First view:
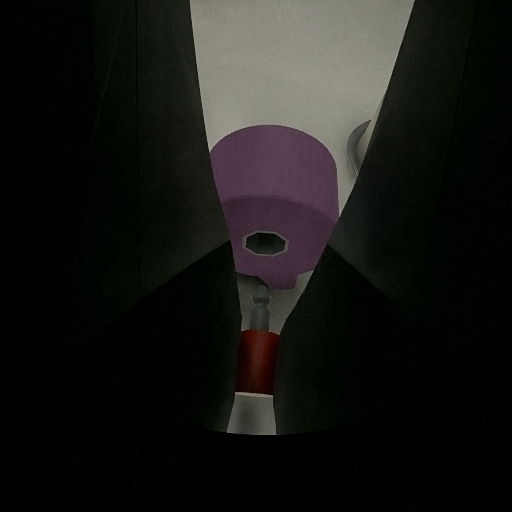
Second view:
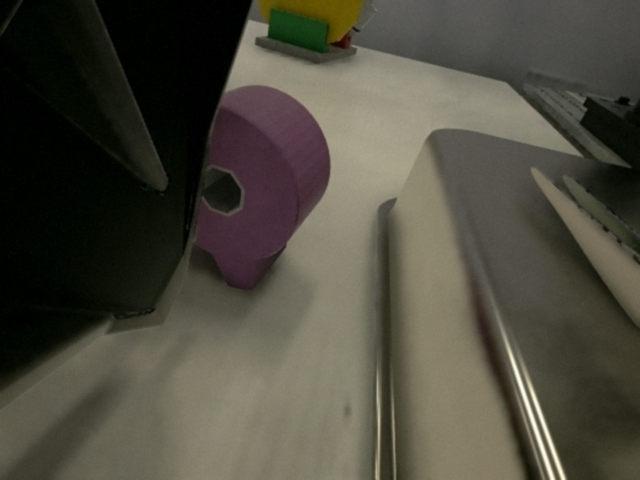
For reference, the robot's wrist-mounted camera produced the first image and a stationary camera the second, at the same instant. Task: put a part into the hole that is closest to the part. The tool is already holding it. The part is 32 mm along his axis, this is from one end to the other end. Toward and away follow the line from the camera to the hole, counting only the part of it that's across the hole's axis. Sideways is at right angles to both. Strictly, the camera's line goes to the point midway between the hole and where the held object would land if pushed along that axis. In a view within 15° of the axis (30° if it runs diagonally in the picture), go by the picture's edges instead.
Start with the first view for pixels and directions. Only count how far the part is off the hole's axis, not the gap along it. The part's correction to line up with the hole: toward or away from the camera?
Toward
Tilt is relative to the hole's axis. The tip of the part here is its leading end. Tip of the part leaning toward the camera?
Yes
